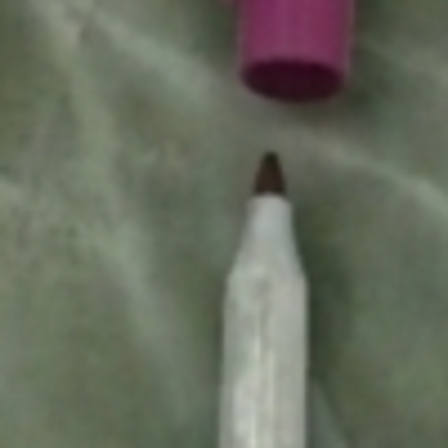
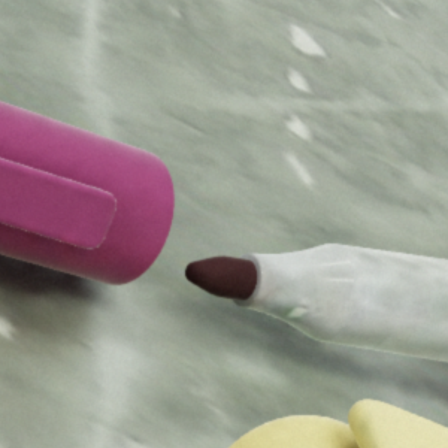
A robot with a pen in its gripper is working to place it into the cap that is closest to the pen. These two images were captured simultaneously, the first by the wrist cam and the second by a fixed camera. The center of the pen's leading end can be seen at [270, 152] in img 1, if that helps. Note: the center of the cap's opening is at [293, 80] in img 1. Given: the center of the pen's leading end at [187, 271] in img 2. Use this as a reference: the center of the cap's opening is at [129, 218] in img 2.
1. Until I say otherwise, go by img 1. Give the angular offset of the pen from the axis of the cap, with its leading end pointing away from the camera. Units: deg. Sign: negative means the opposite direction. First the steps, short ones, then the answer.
If it were straight, the pen would be seen about 69° from end-on
It's seen about 62° from end-on
Its tail end leans 69 - 62 = 7° closer to the camera, so its leading end points farther from the camera
Final answer: +7
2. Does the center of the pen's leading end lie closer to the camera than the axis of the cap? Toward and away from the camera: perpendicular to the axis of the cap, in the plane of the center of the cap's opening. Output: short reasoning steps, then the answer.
Img 1: leading end at [270, 152], cap at [293, 80]
Img 2: leading end at [187, 271], cap at [129, 218]
Let g be the gap along the axis, d the offset away from img 1's camera, and s the offset to the right in img 1
s ≈ -2.0 mm
In img 1 it looks 6.6 mm out along the axis: 0.92 g + 0.4 d = 6.6
In img 2 it looks 2.6 mm across the axis (down is positive): 0.92 d - 0.4 s = 2.6
Solving: g = 6.3 mm, d = 2.0 mm
Final answer: No
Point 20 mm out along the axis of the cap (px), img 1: [284, 284]
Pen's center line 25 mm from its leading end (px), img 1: [263, 394]
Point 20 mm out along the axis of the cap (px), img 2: [317, 276]
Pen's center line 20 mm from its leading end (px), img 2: [385, 301]
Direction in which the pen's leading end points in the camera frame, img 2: [-0.83, -0.13, -0.55]
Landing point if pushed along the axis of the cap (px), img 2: [127, 252]
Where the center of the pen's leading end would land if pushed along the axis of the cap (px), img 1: [273, 88]
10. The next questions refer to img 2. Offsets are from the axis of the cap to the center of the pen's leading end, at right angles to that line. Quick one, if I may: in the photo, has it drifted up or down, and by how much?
Down, 2.6 mm
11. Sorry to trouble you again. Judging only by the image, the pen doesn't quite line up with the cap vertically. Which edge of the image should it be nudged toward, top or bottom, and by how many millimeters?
Top, 2.6 mm
